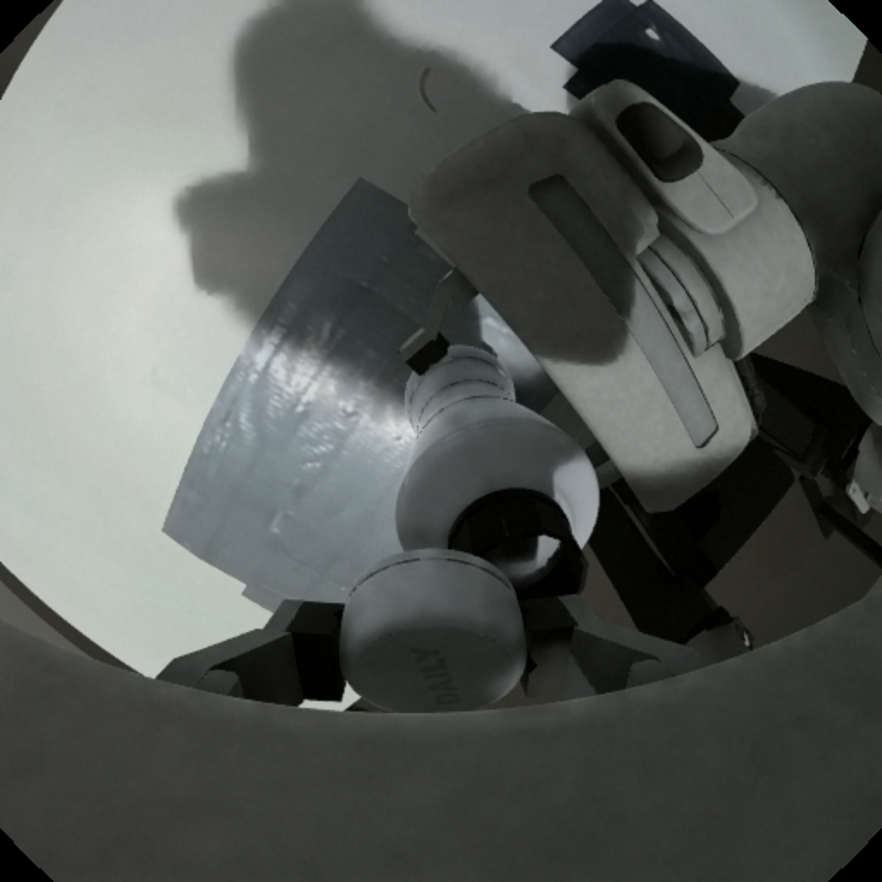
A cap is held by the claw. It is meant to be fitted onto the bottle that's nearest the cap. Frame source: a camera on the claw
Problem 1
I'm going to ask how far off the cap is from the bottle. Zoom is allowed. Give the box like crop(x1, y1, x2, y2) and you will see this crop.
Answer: crop(110, 370, 610, 870)
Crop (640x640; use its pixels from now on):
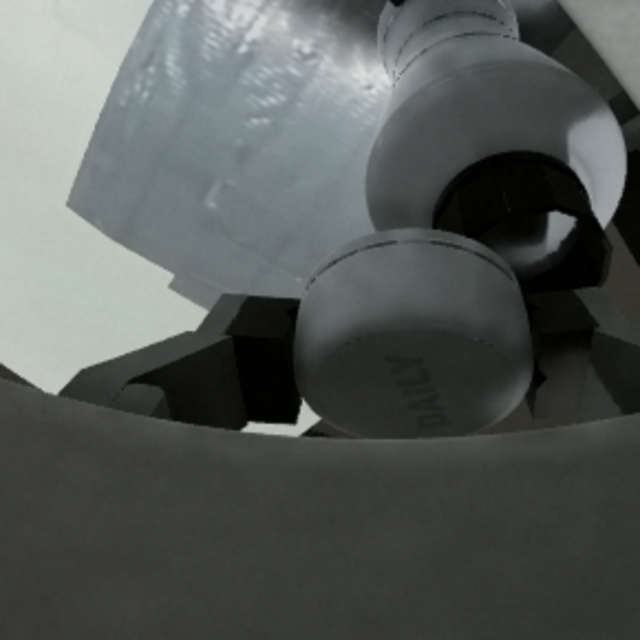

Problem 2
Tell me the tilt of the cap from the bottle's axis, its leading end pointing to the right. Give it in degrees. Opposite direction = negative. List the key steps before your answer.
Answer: Leading end at (411, 312)
10 mm back along its center line: (413, 353)
If it were straight, that would be at (414, 353)
The difference has a component of 0.9 px to the left
At about 5.9 px/mm, that's 0.9 / 5.9 = 0.2 mm
Its back end leans asin(0.2 / 10) = 1° that way, so its leading end points to the right
So: 1

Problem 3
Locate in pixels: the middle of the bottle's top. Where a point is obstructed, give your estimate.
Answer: (529, 276)

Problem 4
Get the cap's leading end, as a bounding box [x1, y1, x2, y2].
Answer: [301, 226, 520, 376]

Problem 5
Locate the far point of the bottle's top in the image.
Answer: (534, 331)

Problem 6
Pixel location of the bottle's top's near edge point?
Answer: (522, 206)

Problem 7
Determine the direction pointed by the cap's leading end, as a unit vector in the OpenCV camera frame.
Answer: [-0.04, -0.37, 0.93]

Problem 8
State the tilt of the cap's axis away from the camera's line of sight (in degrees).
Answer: 46 degrees

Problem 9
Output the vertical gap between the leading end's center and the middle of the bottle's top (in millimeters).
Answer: 5.9 mm

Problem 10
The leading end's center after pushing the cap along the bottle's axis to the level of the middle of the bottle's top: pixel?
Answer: (410, 290)

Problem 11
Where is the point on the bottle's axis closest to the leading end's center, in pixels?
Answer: (536, 297)
